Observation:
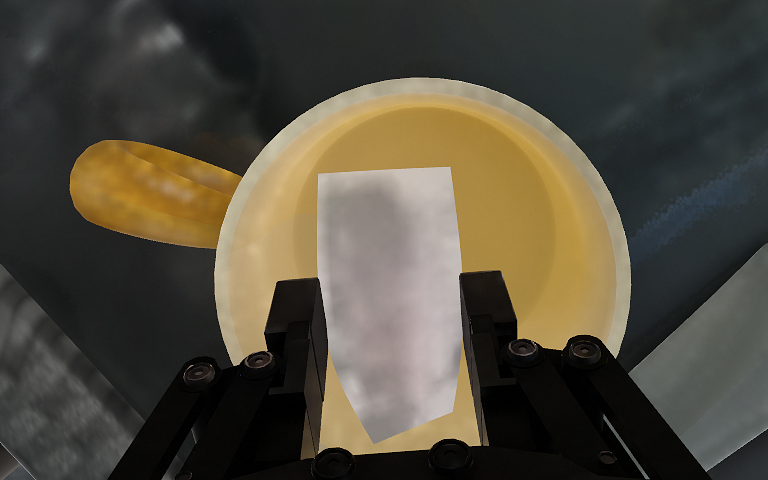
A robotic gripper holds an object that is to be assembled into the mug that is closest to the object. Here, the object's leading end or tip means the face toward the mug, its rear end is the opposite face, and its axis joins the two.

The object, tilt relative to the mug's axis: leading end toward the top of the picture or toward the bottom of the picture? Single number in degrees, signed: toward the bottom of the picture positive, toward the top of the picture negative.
15.4

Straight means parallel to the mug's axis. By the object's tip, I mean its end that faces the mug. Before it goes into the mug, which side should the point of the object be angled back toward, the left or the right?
It should be angled back toward the right.

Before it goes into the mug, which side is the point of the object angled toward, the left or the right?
It's angled toward the left.

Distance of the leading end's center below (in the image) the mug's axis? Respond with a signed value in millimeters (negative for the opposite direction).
5

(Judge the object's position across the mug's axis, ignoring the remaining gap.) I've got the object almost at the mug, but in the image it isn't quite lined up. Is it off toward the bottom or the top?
bottom

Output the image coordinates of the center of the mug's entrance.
(418, 290)

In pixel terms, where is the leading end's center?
(391, 322)

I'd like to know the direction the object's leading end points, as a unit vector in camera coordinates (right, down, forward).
[0.02, 0.10, 0.99]

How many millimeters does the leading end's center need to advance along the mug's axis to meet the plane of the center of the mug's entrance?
Hard to tell from nearly end-on: probably 5 to 22 mm. A look from the side would help.

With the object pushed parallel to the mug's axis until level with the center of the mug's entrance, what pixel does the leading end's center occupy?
(393, 310)
